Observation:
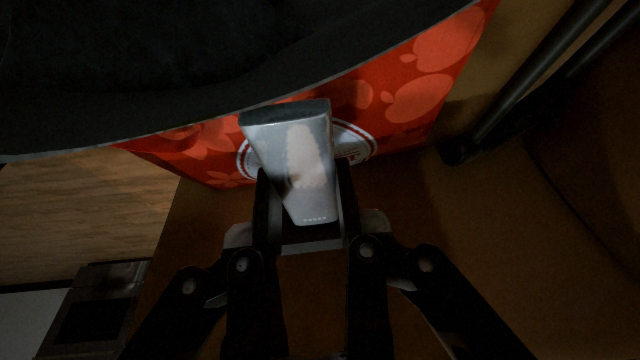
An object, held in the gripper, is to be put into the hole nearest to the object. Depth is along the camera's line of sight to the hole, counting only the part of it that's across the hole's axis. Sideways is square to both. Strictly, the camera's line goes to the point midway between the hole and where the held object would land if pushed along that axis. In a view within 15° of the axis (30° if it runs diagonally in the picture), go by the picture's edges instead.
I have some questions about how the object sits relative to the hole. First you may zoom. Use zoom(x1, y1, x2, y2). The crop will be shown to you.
zoom(200, 80, 420, 300)
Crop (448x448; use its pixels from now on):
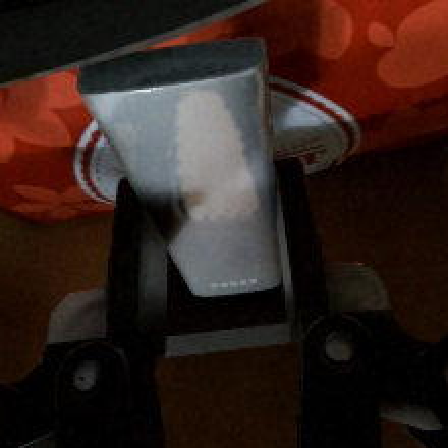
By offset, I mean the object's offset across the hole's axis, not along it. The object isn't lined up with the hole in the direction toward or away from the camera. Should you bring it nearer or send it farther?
Farther
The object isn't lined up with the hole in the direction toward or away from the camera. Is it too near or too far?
Too near
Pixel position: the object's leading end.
[236, 280]
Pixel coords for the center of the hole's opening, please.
[223, 291]
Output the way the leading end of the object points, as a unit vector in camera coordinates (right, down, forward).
[0.10, 0.53, 0.84]
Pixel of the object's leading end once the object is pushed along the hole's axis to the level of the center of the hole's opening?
[239, 291]
